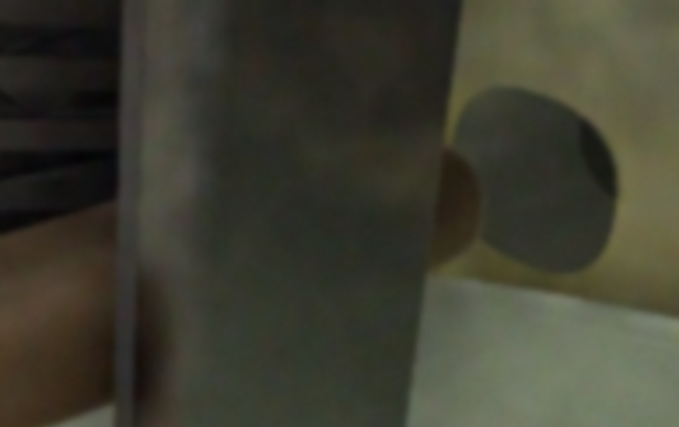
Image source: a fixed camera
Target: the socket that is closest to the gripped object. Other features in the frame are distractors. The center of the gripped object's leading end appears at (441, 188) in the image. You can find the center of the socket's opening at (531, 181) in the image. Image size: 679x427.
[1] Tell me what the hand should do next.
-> Move the gripped object 1.7 mm toward the bottom of the picture. Then guide it straight in.
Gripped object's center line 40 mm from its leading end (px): (48, 319)
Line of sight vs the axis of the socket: 39 degrees
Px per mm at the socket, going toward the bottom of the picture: 11.7
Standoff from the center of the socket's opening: 10.9 mm
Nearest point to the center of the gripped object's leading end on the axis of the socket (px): (451, 207)
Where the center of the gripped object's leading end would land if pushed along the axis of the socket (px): (520, 163)
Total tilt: 1 degree
